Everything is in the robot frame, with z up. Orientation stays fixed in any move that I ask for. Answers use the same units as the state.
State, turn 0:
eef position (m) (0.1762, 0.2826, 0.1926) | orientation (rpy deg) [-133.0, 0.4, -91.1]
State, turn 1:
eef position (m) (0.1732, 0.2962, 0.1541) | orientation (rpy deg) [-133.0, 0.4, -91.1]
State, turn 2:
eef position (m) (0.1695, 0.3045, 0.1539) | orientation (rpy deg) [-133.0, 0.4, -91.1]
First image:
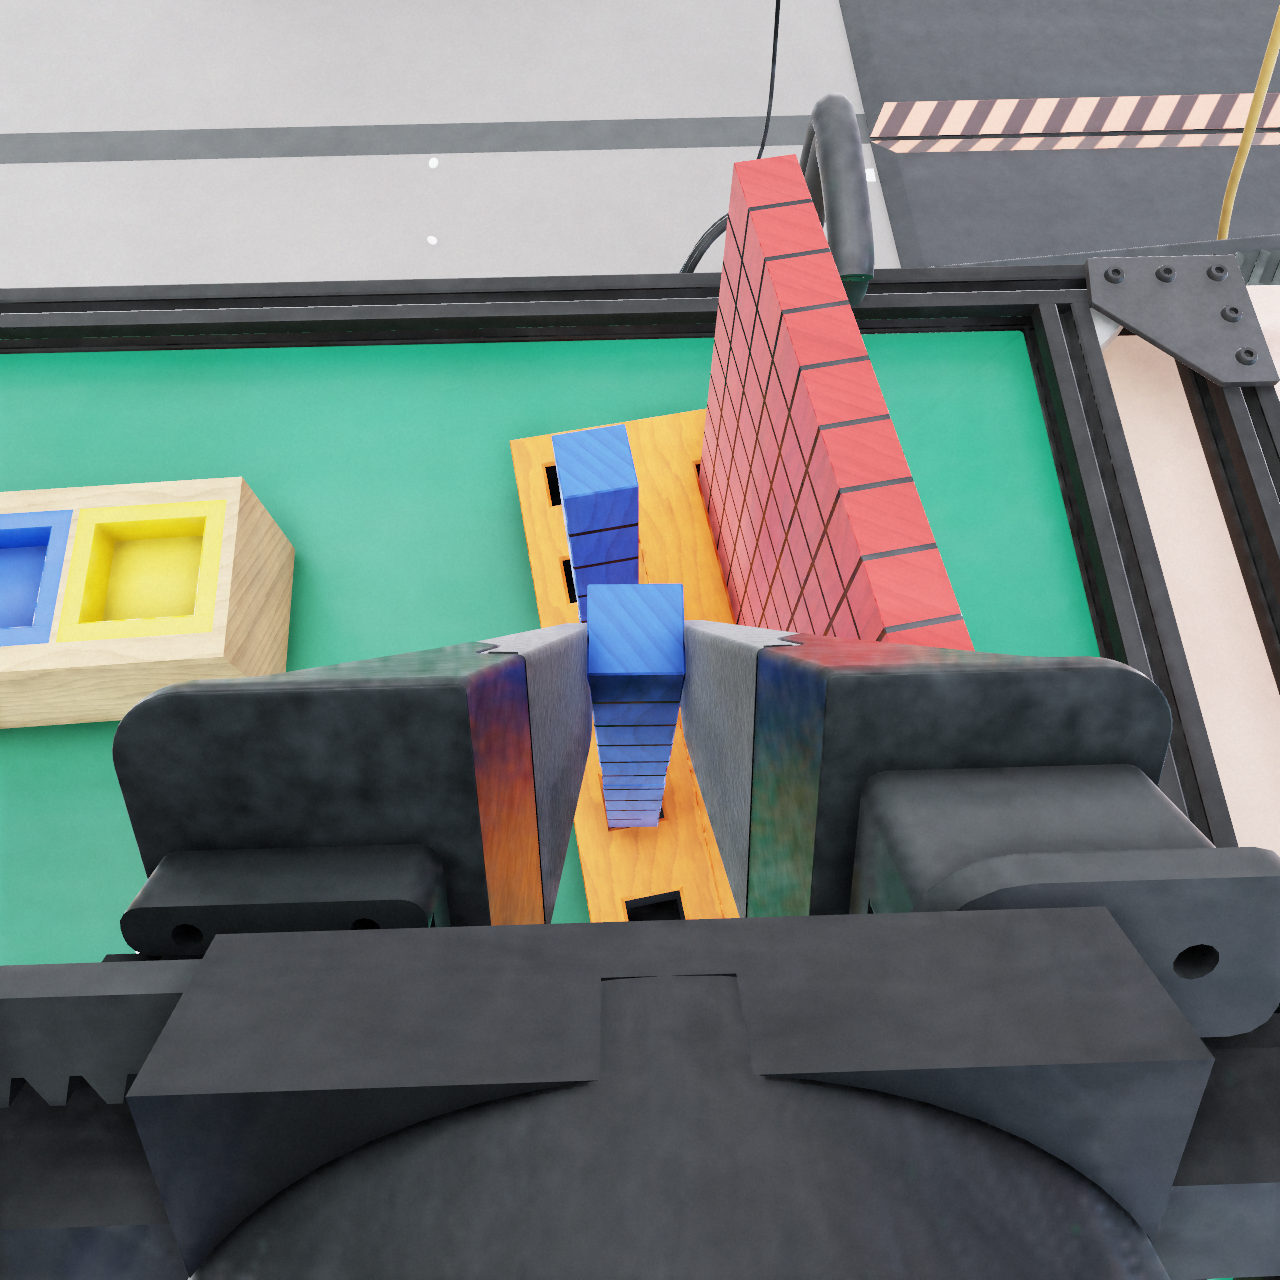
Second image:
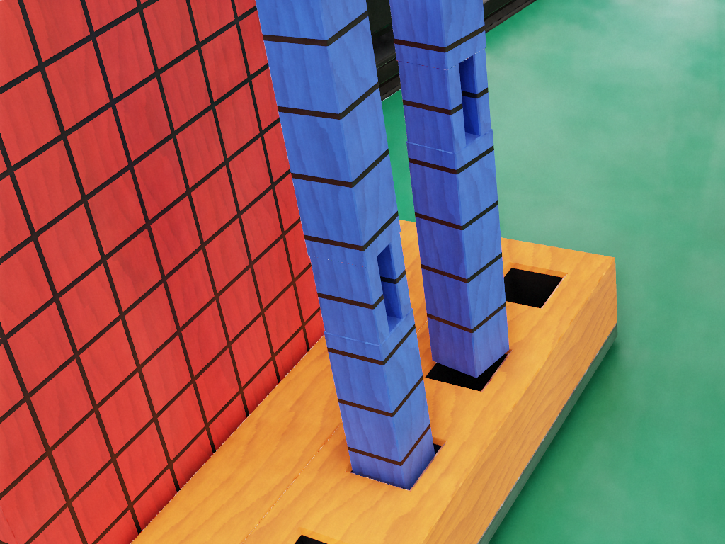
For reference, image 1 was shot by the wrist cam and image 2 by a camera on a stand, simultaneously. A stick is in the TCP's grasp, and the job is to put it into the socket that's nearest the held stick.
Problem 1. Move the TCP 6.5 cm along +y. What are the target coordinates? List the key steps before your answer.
Now at (0.1695, 0.3045, 0.1539)
Move by (0.0000, 0.0650, 0.0000)
x: 0.1695 + 0.0000 = 0.1695
y: 0.3045 + 0.0650 = 0.3695
z: 0.1539 + 0.0000 = 0.1539
Answer: (0.1695, 0.3695, 0.1539)

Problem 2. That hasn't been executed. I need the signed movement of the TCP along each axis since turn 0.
(-0.0067, 0.0219, -0.0387)
